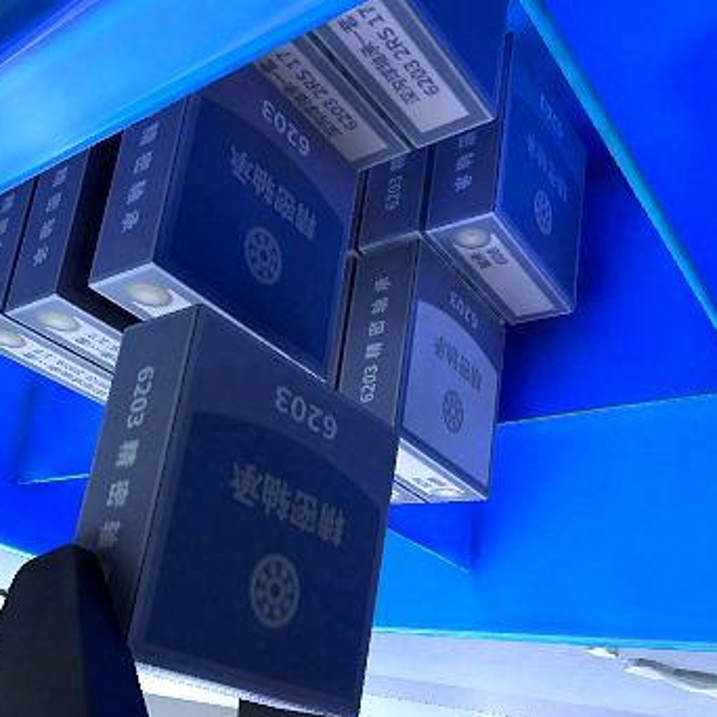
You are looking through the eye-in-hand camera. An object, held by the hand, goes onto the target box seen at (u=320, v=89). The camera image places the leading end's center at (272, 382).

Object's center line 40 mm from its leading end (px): (221, 648)
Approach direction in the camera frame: [0.17, -0.95, 0.25]
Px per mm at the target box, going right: 5.7
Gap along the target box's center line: 59 mm
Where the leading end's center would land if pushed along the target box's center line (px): (326, 56)
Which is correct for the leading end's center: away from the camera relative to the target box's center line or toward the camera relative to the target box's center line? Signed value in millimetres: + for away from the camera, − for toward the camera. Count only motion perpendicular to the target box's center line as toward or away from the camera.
-8
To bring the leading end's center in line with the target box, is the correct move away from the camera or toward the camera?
Away
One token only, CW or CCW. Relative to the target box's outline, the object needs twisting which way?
CW
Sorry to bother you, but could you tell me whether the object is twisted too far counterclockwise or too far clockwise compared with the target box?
Counterclockwise
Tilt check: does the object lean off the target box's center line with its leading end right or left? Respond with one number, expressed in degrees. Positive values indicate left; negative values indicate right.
-1
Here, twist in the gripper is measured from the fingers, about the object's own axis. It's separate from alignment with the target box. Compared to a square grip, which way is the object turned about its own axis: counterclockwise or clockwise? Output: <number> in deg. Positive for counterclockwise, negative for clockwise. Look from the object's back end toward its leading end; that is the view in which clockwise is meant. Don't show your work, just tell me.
7
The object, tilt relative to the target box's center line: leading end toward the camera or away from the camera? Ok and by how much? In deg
0°
